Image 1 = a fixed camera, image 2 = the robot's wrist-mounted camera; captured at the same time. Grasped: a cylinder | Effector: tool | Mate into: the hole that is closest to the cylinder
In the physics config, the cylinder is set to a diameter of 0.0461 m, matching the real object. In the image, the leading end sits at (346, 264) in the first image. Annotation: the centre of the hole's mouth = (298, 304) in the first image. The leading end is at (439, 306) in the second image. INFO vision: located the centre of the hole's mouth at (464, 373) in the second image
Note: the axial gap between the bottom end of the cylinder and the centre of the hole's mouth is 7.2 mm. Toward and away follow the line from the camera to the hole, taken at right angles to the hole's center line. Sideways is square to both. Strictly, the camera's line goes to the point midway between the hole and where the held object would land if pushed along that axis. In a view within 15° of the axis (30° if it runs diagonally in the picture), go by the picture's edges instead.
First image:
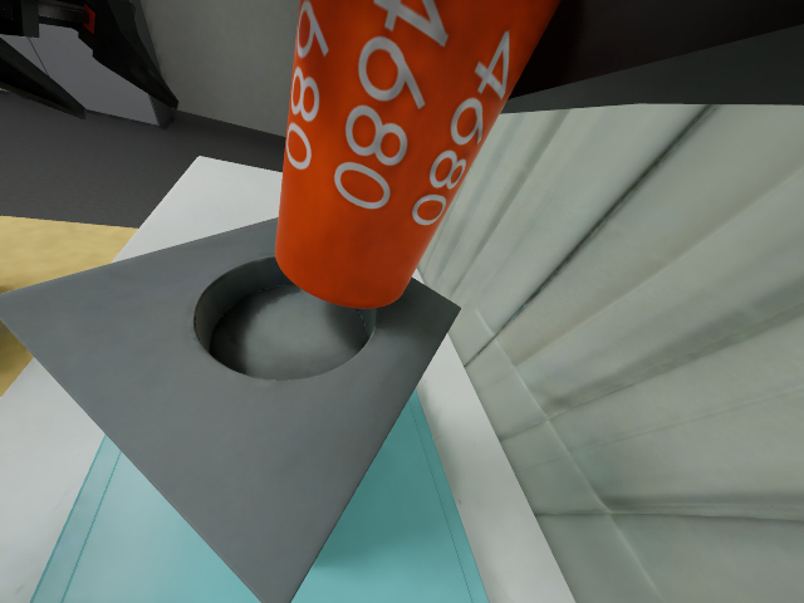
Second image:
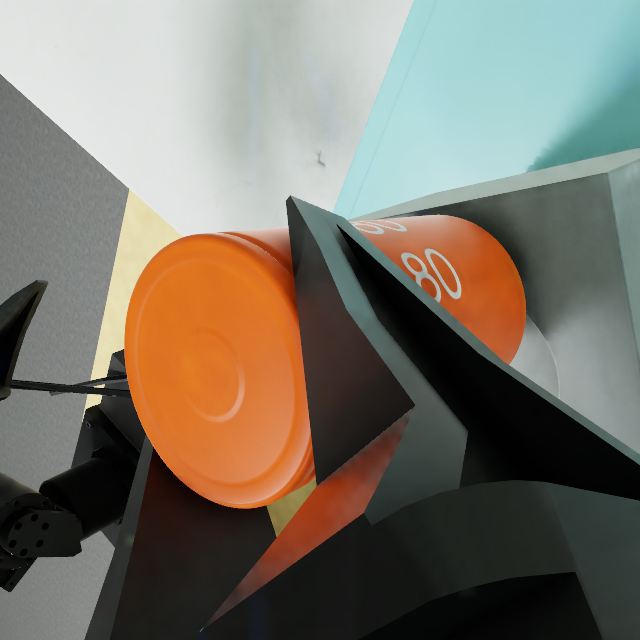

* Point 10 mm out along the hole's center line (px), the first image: (298, 281)
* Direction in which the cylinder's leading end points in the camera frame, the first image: [-0.39, 0.72, 0.58]
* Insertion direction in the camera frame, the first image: [-0.30, 0.68, 0.67]
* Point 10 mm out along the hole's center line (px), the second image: (446, 386)
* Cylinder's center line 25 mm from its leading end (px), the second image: (386, 321)
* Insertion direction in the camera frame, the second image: [0.62, -0.29, 0.73]
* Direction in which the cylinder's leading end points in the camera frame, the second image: [0.61, -0.16, 0.78]
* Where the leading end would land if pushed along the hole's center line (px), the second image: (452, 298)
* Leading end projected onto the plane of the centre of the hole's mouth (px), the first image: (343, 279)
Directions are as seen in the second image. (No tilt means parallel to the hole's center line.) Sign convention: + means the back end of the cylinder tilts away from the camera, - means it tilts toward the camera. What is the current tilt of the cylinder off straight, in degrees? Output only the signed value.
-6
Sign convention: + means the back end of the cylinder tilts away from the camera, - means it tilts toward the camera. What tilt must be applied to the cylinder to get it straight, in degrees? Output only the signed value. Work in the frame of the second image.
+6
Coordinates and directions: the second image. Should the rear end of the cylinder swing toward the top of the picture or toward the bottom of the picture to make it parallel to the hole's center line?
Down
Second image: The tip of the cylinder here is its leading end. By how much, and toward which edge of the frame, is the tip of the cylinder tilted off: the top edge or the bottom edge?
6° toward the bottom edge
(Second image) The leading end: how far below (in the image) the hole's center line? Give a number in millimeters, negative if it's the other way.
-18.2
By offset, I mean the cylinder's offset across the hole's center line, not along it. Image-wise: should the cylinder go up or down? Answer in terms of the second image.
Down
